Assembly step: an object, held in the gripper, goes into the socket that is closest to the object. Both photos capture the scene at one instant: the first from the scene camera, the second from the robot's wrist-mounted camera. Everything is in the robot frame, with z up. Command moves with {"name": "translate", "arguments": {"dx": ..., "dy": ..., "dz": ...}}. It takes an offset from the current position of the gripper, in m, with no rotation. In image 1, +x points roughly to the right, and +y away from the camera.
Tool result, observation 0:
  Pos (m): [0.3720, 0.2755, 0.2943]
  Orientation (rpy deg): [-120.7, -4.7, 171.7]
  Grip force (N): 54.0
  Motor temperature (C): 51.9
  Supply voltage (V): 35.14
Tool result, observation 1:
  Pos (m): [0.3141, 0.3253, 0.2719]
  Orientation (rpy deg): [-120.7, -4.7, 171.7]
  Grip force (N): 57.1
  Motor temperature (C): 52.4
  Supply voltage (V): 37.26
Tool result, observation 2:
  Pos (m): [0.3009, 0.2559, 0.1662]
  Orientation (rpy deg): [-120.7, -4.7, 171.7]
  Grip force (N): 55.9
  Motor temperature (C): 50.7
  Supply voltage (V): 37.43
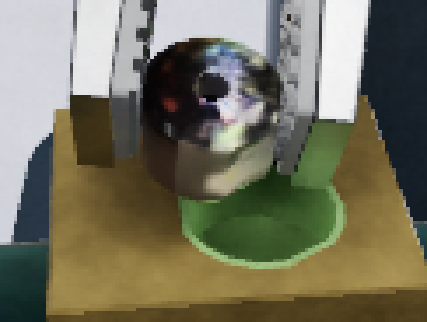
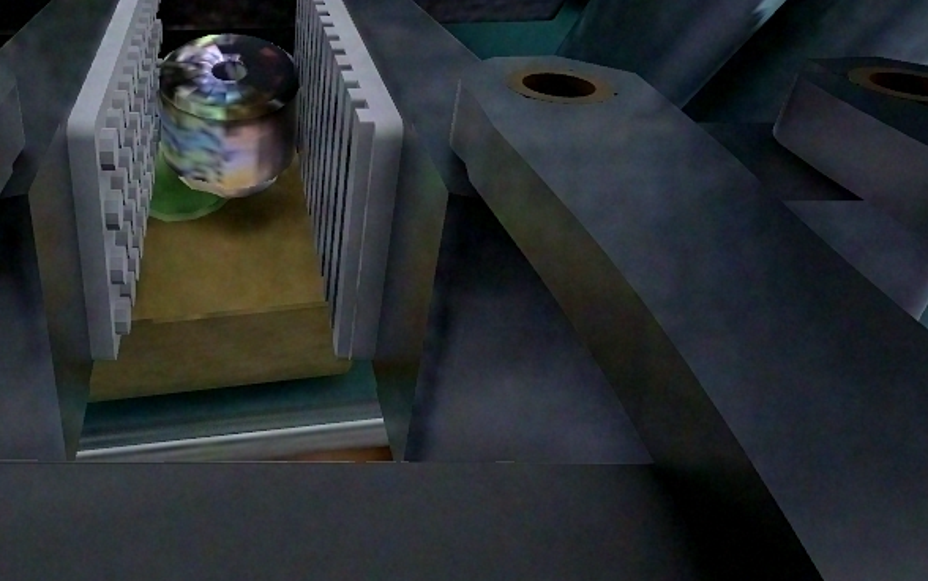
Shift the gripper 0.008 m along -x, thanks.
{"name": "translate", "arguments": {"dx": -0.0080, "dy": 0.0000, "dz": 0.0000}}
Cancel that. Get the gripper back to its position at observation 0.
{"name": "translate", "arguments": {"dx": 0.0711, "dy": 0.0196, "dz": 0.1281}}
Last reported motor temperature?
50.7 C
